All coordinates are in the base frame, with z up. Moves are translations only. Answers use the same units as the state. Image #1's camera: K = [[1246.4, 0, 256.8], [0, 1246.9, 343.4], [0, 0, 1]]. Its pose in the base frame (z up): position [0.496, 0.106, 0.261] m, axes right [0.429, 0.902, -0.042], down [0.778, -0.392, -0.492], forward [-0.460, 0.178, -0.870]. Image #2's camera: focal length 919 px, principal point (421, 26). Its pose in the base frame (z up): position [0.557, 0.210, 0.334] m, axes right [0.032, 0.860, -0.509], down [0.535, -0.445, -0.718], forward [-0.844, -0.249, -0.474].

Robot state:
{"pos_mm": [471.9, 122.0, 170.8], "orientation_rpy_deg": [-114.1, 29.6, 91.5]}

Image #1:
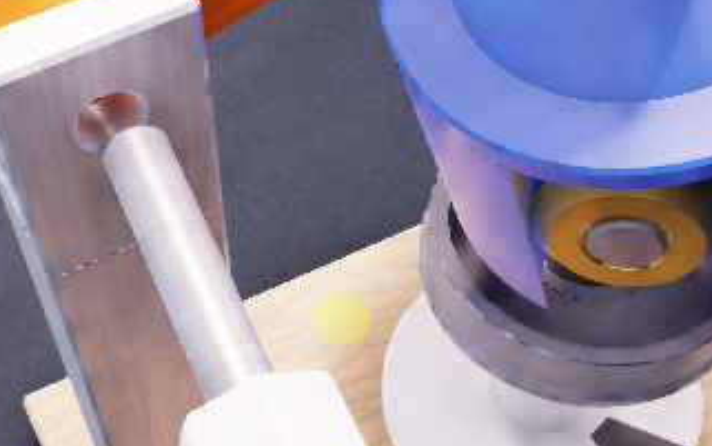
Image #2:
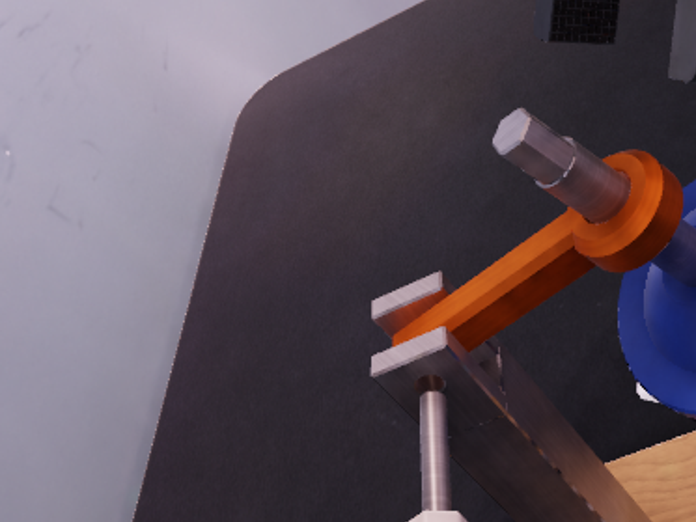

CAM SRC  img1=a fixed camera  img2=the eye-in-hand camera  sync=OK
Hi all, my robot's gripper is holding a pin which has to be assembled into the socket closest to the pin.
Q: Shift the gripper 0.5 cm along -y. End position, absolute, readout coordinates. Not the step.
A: [471.9, 117.0, 170.8]
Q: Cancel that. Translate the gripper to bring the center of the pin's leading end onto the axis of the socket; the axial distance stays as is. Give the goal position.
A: [471.9, 121.3, 170.6]
